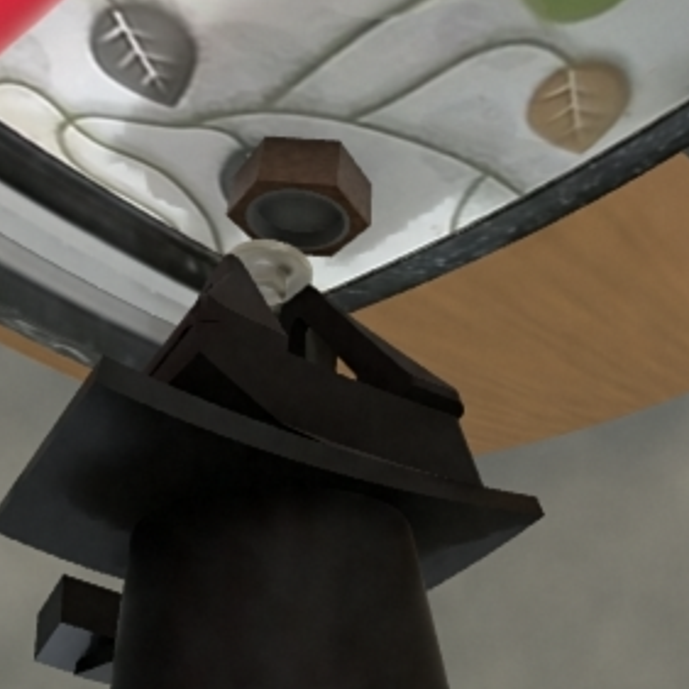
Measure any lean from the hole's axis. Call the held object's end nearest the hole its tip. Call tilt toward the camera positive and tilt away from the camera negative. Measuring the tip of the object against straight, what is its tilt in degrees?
-9.3°
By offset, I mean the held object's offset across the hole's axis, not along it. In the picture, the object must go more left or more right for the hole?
More right
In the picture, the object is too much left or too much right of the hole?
Too much left
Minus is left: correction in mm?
7.3 mm
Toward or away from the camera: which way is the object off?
Away from the camera
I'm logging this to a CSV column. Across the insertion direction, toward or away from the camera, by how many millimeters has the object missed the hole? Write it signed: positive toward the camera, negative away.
-12.3
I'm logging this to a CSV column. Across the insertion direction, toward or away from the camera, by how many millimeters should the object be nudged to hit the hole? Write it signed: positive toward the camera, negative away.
12.3
